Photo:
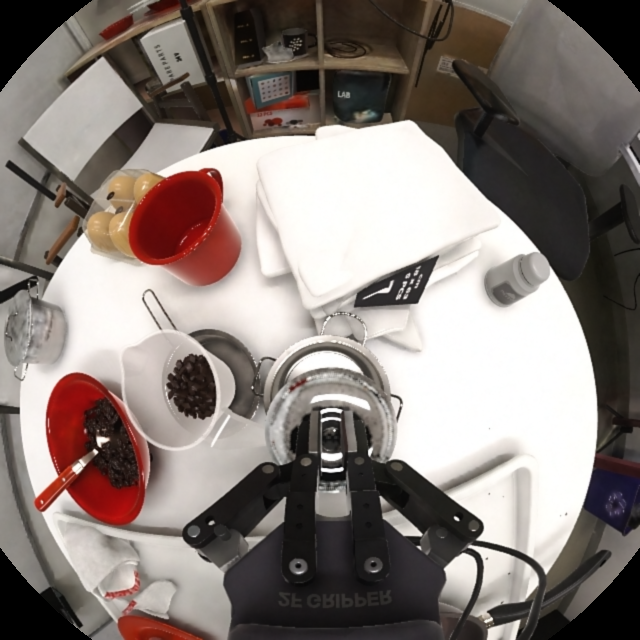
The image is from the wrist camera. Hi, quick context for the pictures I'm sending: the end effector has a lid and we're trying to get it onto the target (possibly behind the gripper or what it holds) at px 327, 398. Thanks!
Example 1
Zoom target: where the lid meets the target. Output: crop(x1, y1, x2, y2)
crop(200, 300, 460, 560)
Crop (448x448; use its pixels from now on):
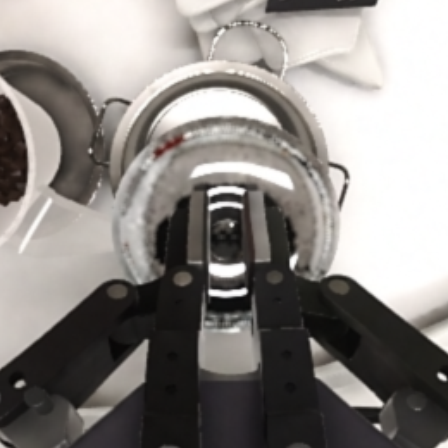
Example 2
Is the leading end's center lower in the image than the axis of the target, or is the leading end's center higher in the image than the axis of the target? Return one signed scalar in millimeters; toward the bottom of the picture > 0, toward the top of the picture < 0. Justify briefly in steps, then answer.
Leading end at (226, 229), target at (219, 170)
Gap along the axis ≈ 15.0 mm
Pushed straight on, it lands at (225, 221)
Its miss has a component of 51.5 px toward the bottom of the picture
Scale that way ≈ 2.23 px/mm
Offset = 51.5 / 2.23 = 23.1 mm
=> 23.1
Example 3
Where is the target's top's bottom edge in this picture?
(218, 276)
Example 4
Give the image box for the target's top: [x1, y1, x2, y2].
[108, 60, 329, 275]
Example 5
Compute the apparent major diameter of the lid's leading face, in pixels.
228 px
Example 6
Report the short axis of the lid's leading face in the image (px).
215 px
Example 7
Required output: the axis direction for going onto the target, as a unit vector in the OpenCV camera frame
[0.02, 0.18, 0.98]
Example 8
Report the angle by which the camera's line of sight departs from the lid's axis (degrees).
14°
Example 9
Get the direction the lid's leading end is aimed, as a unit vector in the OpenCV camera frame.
[0.02, 0.18, 0.98]
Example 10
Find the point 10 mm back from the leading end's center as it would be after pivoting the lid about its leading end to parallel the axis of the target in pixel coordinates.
(226, 236)
